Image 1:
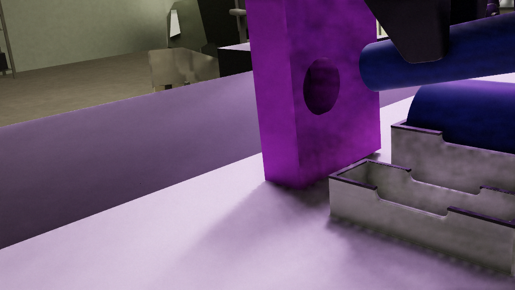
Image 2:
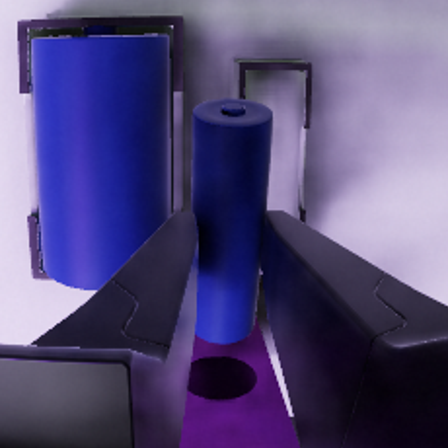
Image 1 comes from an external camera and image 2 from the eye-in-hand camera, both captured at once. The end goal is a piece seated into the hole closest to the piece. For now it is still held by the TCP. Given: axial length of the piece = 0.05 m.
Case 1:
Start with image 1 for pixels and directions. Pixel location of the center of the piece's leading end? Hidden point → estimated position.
[372, 68]
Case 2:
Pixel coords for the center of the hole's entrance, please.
[322, 86]
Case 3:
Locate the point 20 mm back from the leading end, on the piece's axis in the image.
[430, 57]
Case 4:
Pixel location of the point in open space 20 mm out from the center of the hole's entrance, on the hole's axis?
[371, 92]
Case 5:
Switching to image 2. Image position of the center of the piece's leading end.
[221, 323]
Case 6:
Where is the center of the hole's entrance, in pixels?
[218, 376]
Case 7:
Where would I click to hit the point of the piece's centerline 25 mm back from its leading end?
[227, 228]
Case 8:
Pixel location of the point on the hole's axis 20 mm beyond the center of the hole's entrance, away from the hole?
[221, 307]
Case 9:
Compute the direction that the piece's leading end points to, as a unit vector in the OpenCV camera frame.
[0.02, 0.91, 0.40]
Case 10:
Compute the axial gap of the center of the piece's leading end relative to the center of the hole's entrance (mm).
20
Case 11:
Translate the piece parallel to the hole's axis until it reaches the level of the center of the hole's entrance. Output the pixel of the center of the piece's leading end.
[218, 394]
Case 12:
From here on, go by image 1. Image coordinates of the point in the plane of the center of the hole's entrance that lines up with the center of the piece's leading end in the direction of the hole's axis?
[322, 64]
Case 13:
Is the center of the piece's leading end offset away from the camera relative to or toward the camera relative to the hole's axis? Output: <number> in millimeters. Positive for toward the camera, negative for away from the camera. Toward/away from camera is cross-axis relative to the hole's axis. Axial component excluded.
1
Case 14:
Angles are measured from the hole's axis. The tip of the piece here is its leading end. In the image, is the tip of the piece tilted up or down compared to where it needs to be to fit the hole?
down
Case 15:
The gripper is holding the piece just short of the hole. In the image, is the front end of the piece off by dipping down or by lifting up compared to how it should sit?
down
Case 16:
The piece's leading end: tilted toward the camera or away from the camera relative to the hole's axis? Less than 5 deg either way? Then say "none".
none
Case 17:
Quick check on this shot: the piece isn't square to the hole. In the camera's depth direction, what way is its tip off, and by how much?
Away from the camera, 3°
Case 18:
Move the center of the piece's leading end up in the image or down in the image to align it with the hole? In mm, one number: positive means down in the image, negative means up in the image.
7
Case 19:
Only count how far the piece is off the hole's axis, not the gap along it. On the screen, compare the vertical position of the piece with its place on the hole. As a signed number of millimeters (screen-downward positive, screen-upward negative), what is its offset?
-7 mm
